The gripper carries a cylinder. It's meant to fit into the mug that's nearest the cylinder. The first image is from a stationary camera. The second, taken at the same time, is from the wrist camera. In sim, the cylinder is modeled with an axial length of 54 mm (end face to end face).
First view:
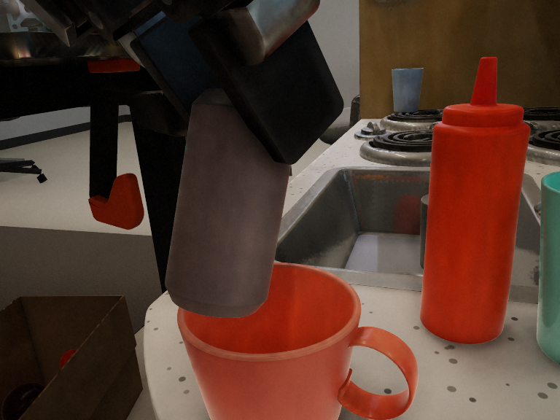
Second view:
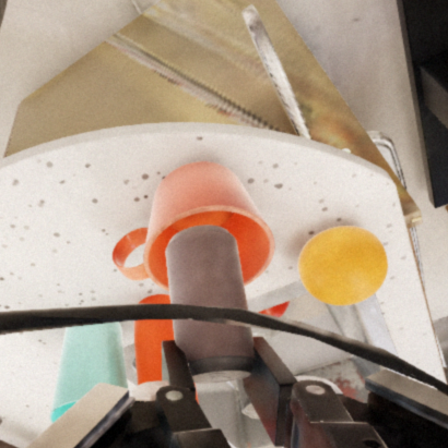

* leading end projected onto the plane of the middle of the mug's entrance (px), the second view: (195, 217)
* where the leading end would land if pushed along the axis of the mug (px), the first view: (219, 342)
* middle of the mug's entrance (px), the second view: (208, 257)
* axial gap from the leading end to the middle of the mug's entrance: 12.8 mm
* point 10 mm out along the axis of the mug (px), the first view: (266, 274)
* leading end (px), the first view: (214, 302)
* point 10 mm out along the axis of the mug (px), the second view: (211, 273)
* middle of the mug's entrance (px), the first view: (269, 302)
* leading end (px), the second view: (199, 239)

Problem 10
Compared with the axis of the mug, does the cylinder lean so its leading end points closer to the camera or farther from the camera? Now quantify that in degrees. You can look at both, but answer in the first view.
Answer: 12° closer

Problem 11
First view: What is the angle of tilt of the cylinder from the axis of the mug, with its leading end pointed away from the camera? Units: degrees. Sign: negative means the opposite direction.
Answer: -12

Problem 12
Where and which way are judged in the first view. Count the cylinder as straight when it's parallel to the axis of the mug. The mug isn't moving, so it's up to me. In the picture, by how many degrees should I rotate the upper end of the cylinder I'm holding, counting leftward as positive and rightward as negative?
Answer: 15°

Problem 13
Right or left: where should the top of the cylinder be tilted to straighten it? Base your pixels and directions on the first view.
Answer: left

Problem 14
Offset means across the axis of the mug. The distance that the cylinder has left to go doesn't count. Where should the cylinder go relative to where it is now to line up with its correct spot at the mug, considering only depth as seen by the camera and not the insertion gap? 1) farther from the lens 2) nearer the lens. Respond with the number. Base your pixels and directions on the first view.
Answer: 1

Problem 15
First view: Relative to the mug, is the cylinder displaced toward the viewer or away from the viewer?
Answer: Toward the viewer
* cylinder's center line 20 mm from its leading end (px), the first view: (226, 229)
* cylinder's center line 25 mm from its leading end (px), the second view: (207, 299)

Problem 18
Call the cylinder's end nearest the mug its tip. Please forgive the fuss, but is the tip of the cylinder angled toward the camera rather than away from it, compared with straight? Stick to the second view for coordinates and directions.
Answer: Yes
